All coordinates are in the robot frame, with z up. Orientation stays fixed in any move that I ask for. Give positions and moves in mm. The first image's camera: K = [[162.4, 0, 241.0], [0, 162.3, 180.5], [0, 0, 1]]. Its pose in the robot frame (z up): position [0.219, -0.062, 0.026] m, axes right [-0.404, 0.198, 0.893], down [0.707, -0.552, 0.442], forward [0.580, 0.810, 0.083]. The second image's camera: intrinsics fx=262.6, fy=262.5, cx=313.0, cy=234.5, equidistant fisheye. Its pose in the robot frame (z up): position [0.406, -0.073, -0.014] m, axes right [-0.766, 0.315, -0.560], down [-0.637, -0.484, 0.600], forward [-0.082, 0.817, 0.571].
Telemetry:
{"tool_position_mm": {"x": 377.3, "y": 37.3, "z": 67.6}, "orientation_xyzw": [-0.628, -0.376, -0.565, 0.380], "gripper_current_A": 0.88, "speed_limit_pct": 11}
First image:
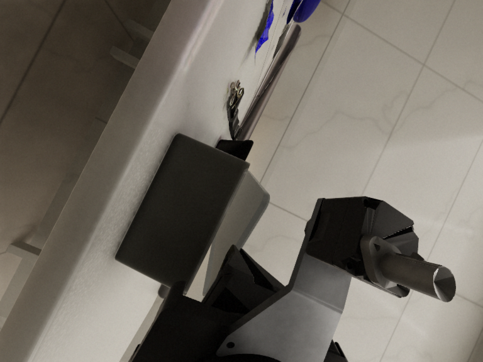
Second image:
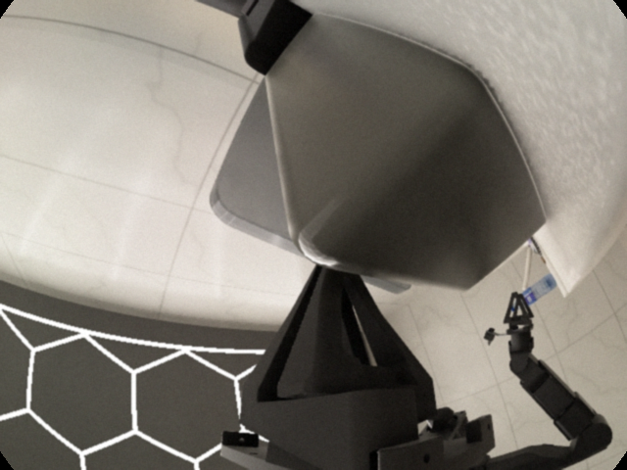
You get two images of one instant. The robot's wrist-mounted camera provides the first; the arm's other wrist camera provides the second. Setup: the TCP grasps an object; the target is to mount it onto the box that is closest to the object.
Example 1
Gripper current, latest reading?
0.88 A
